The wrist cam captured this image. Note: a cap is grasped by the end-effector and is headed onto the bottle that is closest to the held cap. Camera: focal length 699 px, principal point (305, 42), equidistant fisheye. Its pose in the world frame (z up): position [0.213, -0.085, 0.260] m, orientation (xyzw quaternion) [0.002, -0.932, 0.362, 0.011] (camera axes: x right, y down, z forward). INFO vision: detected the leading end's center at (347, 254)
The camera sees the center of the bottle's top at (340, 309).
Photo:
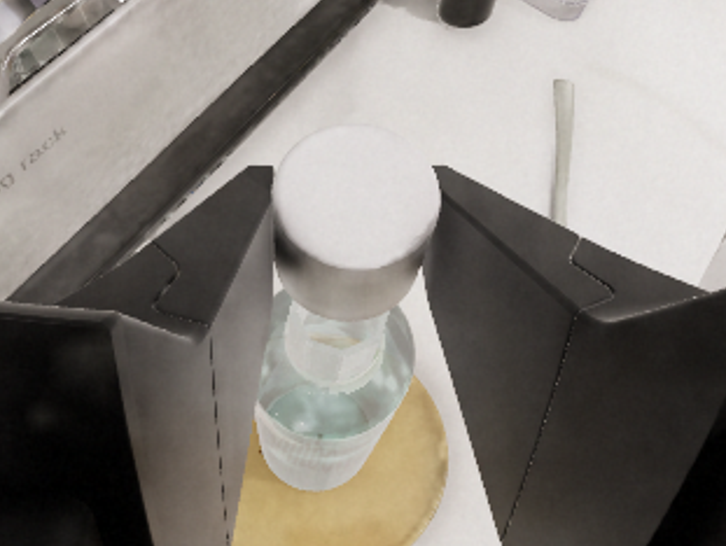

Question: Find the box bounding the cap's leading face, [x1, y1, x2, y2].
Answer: [273, 190, 419, 322]

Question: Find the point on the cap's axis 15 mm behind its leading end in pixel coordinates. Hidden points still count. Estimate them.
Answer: (354, 210)

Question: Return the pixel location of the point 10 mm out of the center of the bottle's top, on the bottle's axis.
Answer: (344, 288)

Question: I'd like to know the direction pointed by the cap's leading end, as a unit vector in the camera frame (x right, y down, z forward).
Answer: [-0.01, 0.66, 0.75]

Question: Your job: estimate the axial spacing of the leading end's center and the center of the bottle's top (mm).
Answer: 17.1

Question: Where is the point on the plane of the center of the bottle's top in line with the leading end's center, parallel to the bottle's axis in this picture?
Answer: (340, 293)

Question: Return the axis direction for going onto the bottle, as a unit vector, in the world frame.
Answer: [0.00, 0.00, -1.00]

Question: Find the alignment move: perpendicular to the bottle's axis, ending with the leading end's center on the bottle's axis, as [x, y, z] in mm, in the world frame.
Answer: [0.1, 3.1, 0.0]

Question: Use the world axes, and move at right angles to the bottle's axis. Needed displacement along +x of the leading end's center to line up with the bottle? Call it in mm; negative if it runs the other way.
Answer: 0.1

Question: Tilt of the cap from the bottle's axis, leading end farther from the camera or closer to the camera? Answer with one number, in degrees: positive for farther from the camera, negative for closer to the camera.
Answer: 1

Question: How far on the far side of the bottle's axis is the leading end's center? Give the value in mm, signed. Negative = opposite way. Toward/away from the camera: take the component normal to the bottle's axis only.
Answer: 3.0

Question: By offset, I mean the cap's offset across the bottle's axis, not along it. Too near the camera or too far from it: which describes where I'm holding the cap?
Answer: Too far from it.

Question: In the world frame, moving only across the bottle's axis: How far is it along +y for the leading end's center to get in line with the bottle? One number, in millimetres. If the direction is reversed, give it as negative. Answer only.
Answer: 3.1
